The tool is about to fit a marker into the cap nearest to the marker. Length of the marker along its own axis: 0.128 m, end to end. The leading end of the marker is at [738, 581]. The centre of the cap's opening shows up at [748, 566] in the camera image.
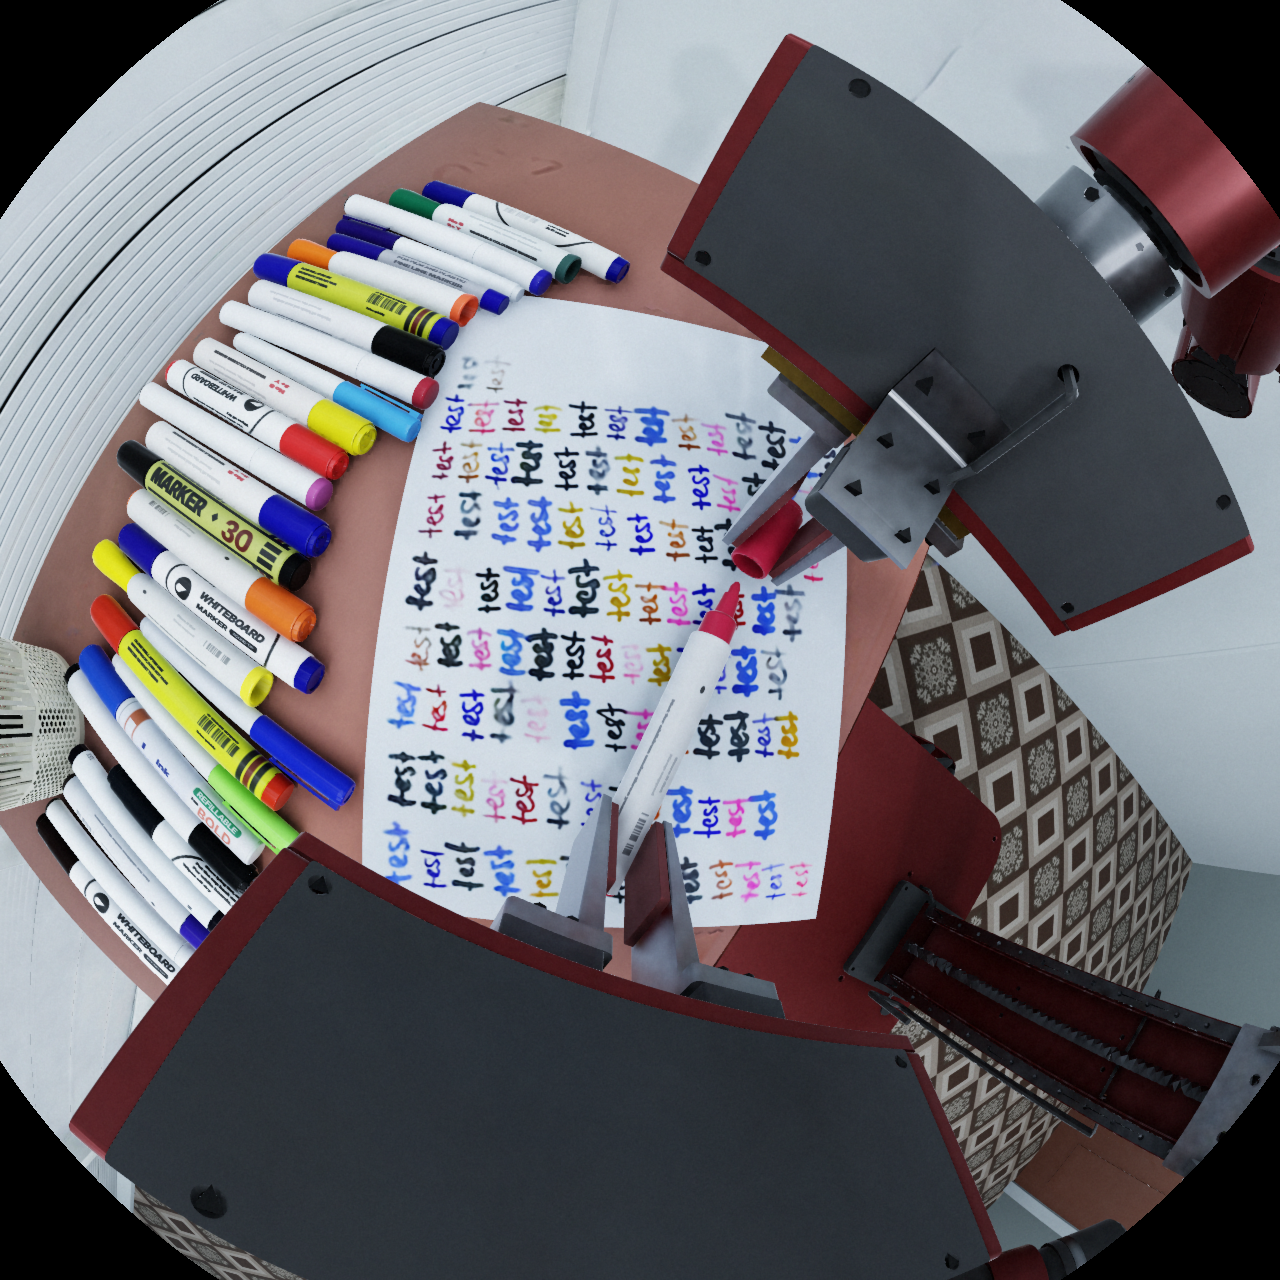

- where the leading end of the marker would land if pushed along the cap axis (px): [745, 570]
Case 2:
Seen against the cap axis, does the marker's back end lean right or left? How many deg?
right, 10°
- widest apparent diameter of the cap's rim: 36 px
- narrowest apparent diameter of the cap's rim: 15 px
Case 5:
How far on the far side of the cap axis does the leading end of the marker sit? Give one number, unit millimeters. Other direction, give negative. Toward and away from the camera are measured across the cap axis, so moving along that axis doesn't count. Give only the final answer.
+4.9
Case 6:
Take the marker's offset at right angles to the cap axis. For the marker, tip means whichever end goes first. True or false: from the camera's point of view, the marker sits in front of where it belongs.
False
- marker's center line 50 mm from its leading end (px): [686, 696]
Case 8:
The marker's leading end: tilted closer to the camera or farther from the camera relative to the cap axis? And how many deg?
farther, 1°
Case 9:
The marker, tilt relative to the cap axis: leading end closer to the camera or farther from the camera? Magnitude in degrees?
farther, 1°
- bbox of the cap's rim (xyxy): [733, 553, 763, 577]
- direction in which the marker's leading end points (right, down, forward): [0.43, -0.88, 0.22]
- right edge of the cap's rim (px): [762, 576]
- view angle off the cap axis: 65°
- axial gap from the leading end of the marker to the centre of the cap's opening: 5.7 mm
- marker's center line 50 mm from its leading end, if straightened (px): [665, 683]
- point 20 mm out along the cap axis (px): [720, 605]
